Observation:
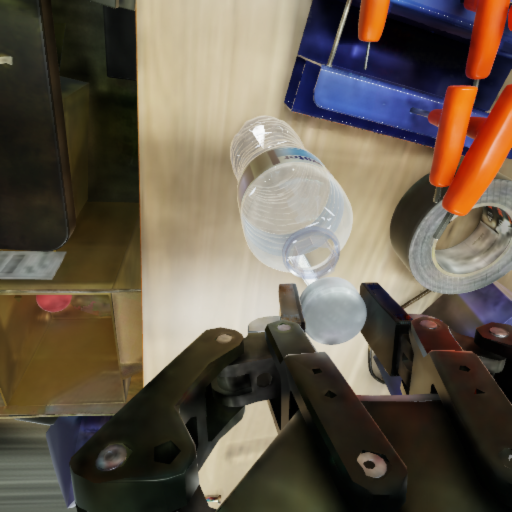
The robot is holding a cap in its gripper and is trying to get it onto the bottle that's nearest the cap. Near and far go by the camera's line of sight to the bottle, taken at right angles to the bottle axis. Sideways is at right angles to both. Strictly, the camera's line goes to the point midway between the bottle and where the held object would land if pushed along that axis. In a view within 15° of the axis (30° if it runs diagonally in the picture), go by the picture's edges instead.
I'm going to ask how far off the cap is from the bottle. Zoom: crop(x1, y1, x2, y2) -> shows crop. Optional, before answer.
crop(260, 220, 390, 350)
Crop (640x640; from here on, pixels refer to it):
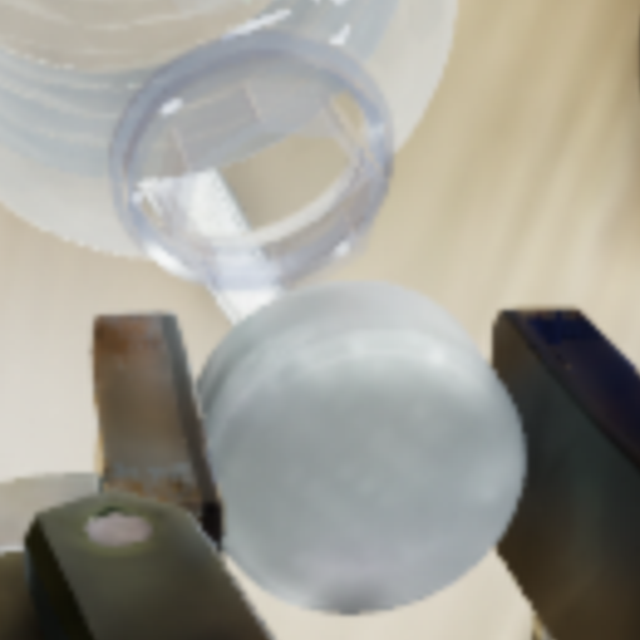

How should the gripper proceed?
Swing the cap's rear end 9 deg further from the camera, pivoting on its leading end. Shift the cap 2.0 mm to the right. Then guide it straight on.

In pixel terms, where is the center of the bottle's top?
[277, 212]

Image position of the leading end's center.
[338, 419]

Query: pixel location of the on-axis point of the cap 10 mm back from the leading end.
[363, 483]

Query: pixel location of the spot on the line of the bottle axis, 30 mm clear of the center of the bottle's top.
[358, 405]

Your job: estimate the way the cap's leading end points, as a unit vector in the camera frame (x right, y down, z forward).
[-0.03, -0.40, 0.92]

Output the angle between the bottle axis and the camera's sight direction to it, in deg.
36

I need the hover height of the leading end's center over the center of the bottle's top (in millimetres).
28.8

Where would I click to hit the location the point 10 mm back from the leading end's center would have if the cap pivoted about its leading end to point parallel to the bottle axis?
[369, 497]

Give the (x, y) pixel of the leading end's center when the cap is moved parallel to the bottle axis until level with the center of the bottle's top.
[263, 233]
